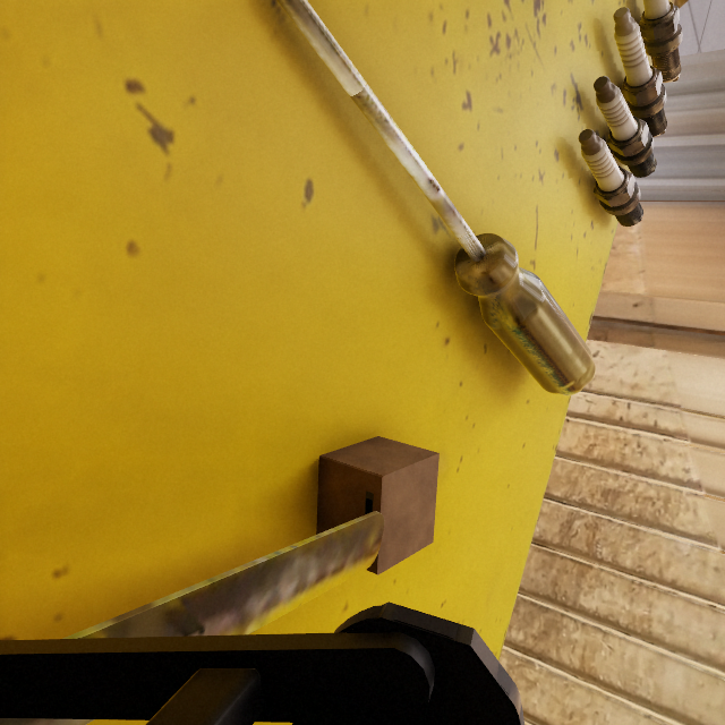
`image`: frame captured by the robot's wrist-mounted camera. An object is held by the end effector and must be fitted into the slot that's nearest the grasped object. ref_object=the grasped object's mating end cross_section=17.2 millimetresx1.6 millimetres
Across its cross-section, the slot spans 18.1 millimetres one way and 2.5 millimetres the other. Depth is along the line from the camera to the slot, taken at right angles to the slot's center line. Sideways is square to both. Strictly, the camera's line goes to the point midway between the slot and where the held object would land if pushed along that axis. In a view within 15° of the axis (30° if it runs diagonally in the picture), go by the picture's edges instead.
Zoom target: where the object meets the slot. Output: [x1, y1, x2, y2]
[140, 435, 430, 725]
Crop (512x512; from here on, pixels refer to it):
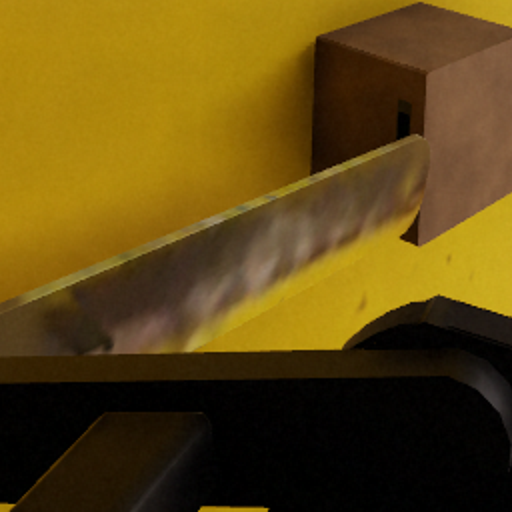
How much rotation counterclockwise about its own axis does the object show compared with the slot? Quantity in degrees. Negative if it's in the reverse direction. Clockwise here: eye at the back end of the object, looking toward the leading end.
-4
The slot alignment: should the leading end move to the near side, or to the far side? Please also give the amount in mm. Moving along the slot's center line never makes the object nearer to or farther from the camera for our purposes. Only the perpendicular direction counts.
4.2 mm to the far side
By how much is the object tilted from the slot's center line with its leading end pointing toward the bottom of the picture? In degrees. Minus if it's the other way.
1
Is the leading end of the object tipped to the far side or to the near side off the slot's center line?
Far side
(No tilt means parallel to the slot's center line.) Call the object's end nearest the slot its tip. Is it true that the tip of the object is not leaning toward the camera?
Yes
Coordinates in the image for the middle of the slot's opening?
(401, 162)
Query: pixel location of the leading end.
(423, 177)
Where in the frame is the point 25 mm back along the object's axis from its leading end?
(343, 214)
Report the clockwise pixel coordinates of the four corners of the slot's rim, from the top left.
(398, 110), (409, 114), (404, 213), (393, 208)
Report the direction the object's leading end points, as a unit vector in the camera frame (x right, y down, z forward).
[0.50, 0.00, 0.86]
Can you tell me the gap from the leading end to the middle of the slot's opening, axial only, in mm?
1.1
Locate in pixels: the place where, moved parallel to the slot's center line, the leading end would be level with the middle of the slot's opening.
(427, 175)
